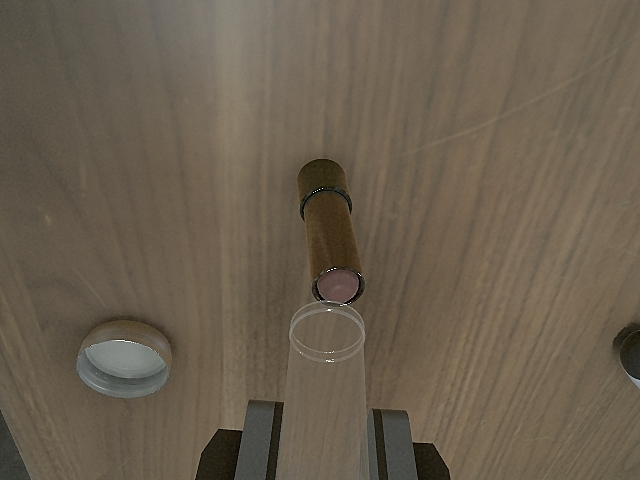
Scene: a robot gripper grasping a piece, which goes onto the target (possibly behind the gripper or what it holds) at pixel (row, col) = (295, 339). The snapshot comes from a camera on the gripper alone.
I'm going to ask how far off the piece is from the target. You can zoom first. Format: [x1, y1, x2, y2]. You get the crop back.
[220, 200, 440, 420]
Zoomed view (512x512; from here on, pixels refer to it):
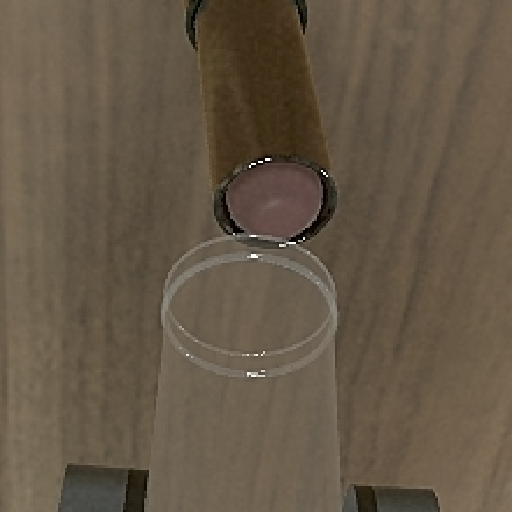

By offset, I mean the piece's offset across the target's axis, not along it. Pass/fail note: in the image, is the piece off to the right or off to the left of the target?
Off to the left

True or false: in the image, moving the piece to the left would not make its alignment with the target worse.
False

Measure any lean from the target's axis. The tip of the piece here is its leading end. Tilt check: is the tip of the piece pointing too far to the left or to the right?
right

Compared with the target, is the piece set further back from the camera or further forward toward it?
Further forward

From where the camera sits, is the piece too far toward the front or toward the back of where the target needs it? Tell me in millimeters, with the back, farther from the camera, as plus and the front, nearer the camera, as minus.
-4.8 mm

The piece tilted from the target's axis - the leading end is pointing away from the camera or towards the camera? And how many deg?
1° away
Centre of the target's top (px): (278, 222)
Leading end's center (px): (249, 296)
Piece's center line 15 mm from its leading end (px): (246, 411)
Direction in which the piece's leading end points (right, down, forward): [0.03, -0.59, 0.80]
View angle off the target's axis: 44°
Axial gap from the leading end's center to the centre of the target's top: 15.4 mm
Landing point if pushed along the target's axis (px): (237, 198)
